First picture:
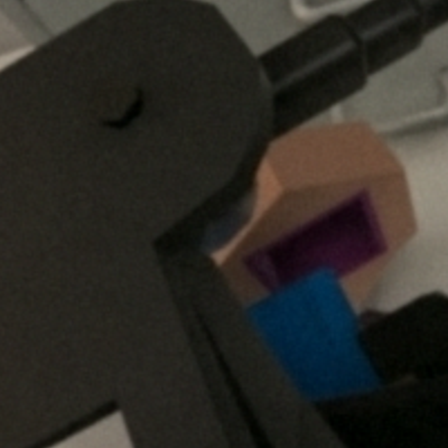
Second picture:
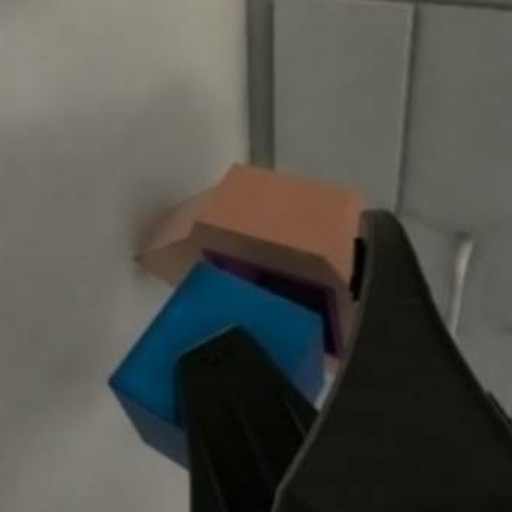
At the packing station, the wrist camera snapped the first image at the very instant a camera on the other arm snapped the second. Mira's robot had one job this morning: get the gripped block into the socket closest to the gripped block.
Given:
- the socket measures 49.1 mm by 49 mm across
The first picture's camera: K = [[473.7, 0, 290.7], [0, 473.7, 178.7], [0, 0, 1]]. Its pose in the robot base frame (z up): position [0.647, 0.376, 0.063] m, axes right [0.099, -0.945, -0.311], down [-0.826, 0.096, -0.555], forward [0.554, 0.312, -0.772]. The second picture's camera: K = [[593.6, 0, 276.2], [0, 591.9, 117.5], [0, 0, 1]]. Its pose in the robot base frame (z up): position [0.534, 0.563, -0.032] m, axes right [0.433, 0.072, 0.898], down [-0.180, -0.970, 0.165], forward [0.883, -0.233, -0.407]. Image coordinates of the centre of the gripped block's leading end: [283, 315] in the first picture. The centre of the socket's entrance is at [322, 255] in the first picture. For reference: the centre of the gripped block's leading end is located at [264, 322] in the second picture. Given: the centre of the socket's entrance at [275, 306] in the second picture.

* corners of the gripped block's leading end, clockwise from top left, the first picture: [206, 326], [329, 263], [344, 305], [245, 357]
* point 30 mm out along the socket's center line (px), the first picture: [355, 313]
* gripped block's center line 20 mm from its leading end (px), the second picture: [234, 371]
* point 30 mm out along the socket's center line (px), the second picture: [242, 374]
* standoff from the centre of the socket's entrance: 19 mm
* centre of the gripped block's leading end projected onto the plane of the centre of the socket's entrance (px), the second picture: [285, 278]
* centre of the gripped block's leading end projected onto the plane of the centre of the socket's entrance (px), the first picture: [266, 276]

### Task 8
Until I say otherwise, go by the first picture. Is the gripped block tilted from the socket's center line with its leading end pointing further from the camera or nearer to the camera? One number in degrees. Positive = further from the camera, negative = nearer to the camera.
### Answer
-5

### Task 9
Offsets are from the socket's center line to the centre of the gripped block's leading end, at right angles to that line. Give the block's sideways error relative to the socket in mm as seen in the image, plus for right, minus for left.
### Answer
-25 mm

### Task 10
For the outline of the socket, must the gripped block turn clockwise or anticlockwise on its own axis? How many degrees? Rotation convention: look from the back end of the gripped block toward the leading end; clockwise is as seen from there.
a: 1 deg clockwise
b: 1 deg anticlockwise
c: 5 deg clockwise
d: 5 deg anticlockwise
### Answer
d
